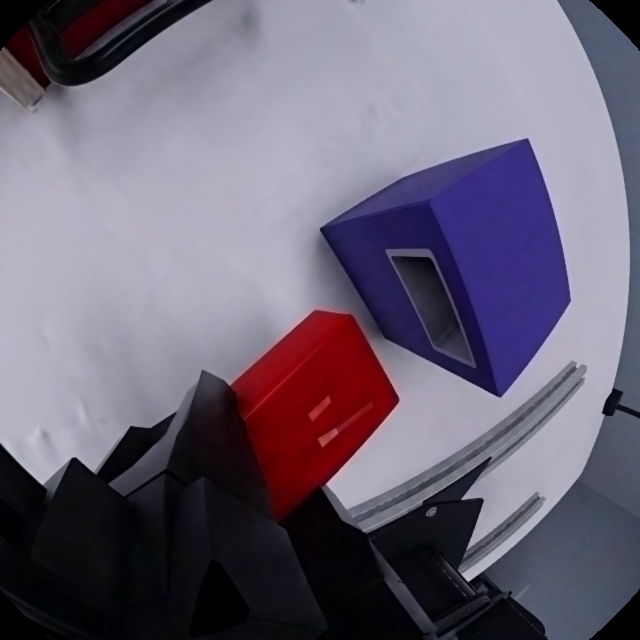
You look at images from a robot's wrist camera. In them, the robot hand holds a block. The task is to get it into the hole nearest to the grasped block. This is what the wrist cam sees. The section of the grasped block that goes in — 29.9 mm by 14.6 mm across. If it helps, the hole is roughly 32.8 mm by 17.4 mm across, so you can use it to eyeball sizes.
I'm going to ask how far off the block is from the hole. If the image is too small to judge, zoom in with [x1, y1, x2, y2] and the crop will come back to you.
[170, 200, 510, 540]
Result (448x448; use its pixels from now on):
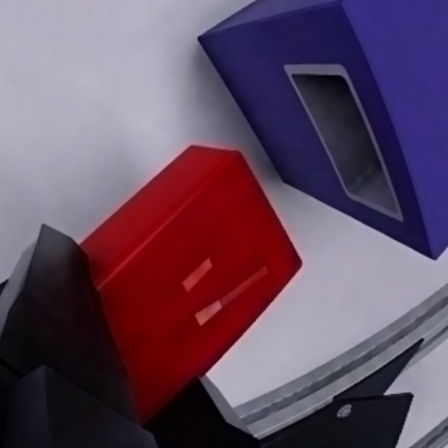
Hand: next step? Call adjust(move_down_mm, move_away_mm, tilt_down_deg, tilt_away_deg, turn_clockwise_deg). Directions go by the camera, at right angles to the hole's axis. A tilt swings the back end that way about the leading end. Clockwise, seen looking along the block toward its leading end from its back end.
adjust(2.9, 0.2, -7, 13, -4)
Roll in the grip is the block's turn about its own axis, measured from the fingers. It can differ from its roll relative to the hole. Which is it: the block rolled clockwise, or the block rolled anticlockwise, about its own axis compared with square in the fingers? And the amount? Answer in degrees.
Clockwise, 1°
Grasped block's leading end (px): (252, 204)
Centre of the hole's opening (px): (347, 144)
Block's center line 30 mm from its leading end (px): (134, 319)
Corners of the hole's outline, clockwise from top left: (289, 73), (344, 75), (398, 214), (347, 191)
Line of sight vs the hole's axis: 63°
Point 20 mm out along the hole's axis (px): (274, 206)
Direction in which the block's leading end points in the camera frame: [0.70, -0.61, 0.37]
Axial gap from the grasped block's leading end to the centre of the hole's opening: 23.1 mm
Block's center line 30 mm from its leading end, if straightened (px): (125, 301)
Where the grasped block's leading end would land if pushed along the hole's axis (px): (338, 132)
